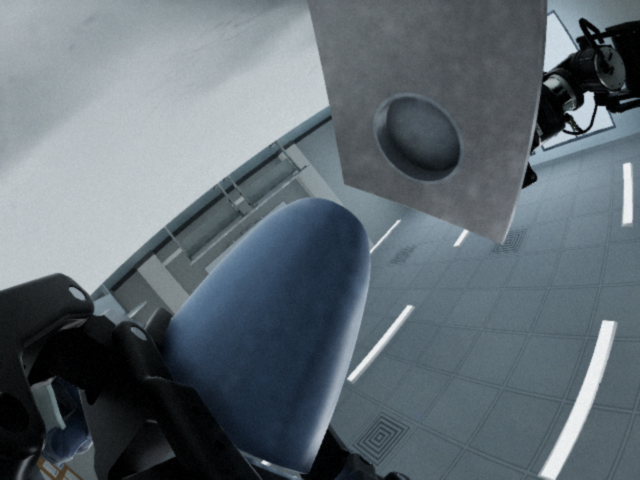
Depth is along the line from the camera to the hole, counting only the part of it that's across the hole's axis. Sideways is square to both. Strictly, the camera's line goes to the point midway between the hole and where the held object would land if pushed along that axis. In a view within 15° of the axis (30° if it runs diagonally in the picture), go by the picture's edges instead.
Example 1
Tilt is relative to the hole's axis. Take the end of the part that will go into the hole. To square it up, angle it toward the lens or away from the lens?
Toward the lens
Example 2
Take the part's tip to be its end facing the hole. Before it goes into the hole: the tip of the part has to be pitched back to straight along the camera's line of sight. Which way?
Toward the lens
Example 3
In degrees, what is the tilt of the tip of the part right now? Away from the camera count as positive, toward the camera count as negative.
+12°
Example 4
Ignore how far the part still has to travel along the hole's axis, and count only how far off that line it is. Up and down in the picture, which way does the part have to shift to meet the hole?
Up
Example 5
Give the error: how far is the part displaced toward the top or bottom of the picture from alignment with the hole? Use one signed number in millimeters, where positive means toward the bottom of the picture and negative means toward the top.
+1.7 mm
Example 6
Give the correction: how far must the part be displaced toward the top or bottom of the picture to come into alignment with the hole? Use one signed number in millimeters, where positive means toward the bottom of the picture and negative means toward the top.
-1.7 mm
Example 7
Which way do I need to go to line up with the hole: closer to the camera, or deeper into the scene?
Closer to the camera.
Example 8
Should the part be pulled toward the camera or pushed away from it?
pulled
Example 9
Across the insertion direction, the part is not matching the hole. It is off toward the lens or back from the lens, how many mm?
Back from the lens, 14.9 mm.
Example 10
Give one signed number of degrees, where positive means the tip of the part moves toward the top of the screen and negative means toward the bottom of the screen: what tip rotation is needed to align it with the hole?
-13
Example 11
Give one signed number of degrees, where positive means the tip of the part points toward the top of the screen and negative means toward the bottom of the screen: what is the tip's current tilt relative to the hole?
13
